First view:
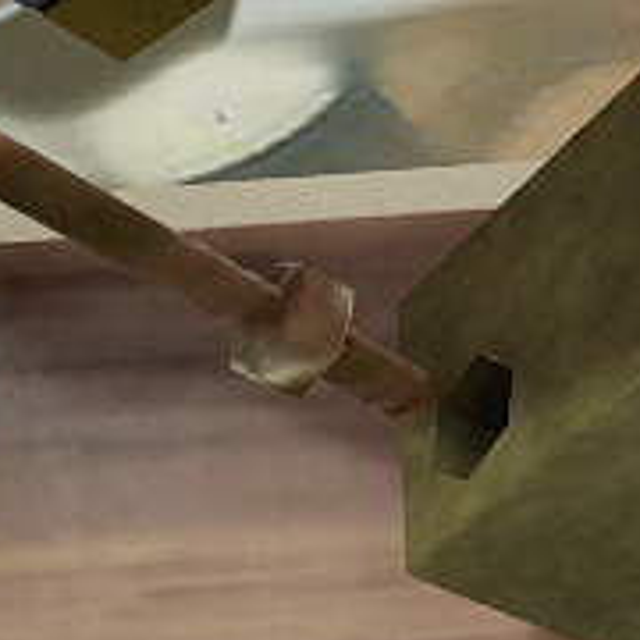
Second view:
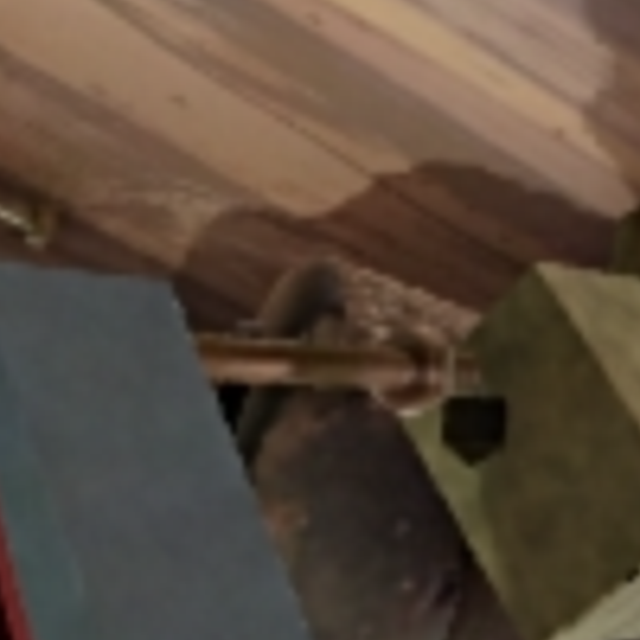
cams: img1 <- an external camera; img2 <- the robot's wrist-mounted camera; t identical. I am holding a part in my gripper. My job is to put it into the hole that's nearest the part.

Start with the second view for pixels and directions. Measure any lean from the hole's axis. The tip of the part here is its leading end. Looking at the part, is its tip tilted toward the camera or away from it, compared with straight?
away
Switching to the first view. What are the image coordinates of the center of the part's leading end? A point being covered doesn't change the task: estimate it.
[415, 398]
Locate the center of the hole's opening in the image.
[472, 416]
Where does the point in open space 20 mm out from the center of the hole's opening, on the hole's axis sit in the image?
[258, 319]
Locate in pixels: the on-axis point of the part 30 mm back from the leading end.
[99, 221]
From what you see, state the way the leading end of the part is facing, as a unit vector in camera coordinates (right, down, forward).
[0.73, 0.38, 0.57]
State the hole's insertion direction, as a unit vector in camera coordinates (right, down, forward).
[0.76, 0.31, 0.57]
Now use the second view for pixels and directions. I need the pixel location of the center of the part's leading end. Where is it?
[466, 372]
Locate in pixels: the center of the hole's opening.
[473, 421]
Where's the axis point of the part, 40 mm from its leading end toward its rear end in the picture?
[261, 360]
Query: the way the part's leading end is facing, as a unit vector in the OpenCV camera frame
[0.77, 0.12, 0.63]
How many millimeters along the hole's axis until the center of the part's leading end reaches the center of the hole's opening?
2 mm
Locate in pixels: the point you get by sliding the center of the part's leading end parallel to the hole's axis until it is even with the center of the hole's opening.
[477, 373]
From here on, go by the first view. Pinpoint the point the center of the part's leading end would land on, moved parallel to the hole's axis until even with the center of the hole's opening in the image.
[436, 408]
